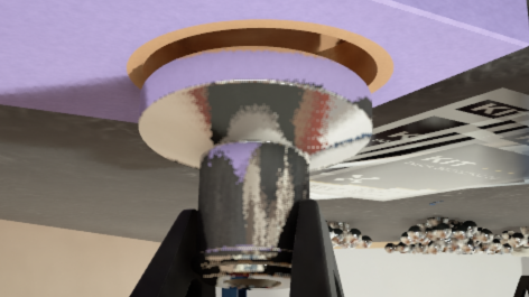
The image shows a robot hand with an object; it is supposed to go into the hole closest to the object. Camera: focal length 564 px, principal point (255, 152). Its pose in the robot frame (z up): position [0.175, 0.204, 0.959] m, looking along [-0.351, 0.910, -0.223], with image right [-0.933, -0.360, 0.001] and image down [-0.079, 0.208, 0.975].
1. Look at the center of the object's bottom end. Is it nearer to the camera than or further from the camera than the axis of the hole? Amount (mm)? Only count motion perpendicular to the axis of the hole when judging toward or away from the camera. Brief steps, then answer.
Leading end at (255, 108), hole at (259, 78)
Gap along the axis ≈ 7.4 mm
Pushed straight in, it lands at (255, 79)
Its miss has a component of 1.6 px further from the camera
Scale that way ≈ 1.4 px/mm
Offset = 1.6 / 1.4 = 1.1 mm
=> 1.1 mm further
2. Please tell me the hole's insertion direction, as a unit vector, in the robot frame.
[0.00, 0.00, -1.00]
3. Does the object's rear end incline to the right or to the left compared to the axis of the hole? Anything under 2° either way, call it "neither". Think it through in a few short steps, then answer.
Leading end at (255, 108)
30 mm back along its center line: (253, 225)
If it were straight, that would be at (256, 229)
The difference has a component of 2.1 px to the left
At about 4.31 px/mm, that's 2.1 / 4.31 = 0.5 mm
Its rear end leans asin(0.5 / 30) = 1° that way, so its leading end points to the right
=> neither
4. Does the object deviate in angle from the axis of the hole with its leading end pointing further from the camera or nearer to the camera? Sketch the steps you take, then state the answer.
If it were straight, the object would be seen about 73° from end-on
It's seen about 63° from end-on
Its rear end leans 73 - 63 = 10° nearer to the camera, so its leading end points further from the camera
=> further
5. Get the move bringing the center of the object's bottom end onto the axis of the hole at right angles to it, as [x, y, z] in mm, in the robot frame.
[-0.5, -1.4, 0.0]
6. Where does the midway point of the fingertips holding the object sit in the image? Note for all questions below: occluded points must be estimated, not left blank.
(254, 215)
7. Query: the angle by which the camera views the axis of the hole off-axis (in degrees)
70
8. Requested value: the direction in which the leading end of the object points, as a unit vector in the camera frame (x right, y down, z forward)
[0.02, -0.93, 0.38]
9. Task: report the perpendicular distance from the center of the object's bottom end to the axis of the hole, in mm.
1.5
